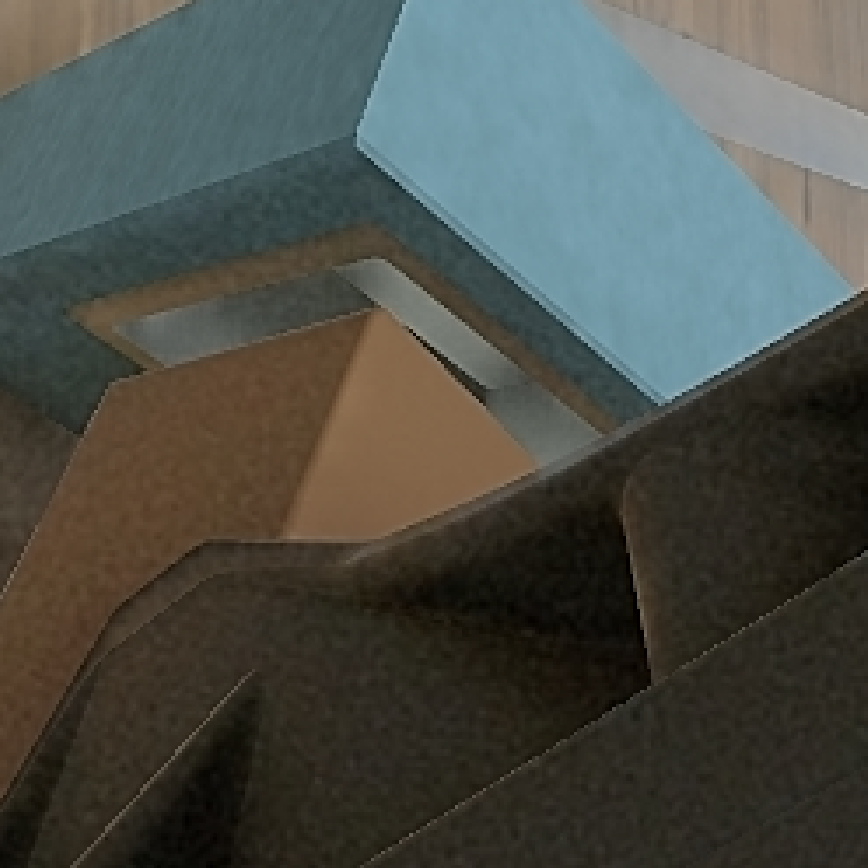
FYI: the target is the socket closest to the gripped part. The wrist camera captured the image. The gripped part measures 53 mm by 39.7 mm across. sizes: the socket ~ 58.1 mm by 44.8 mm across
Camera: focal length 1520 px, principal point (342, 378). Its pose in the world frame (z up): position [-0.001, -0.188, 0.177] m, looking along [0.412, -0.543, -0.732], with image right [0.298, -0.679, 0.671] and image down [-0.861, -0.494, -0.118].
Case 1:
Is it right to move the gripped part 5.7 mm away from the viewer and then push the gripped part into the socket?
No. Tilt the gripped part's rear end 2.1° to the right and 8.4° away from the viewer, pivoting on its leading end. Then make that move, and slide it straight in.
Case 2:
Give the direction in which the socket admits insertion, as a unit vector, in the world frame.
[1.00, 0.00, 0.00]
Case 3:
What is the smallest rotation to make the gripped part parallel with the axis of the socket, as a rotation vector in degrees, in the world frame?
[0, -5, 7]
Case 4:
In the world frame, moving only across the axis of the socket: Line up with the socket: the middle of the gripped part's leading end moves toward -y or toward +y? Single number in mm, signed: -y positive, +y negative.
3.4
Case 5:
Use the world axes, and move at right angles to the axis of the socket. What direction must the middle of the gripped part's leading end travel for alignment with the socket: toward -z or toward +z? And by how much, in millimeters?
4.6 mm -z
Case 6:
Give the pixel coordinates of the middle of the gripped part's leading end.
(399, 493)
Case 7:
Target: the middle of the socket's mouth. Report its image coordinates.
(416, 430)
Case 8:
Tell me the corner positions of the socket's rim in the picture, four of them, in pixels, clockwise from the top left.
(107, 326), (380, 255), (727, 535), (440, 549)
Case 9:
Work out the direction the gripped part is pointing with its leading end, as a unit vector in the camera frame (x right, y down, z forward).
[0.32, -0.78, 0.54]
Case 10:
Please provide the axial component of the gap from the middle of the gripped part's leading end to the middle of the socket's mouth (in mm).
10.0
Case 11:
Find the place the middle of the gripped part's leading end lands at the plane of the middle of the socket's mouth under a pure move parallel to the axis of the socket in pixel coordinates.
(425, 411)
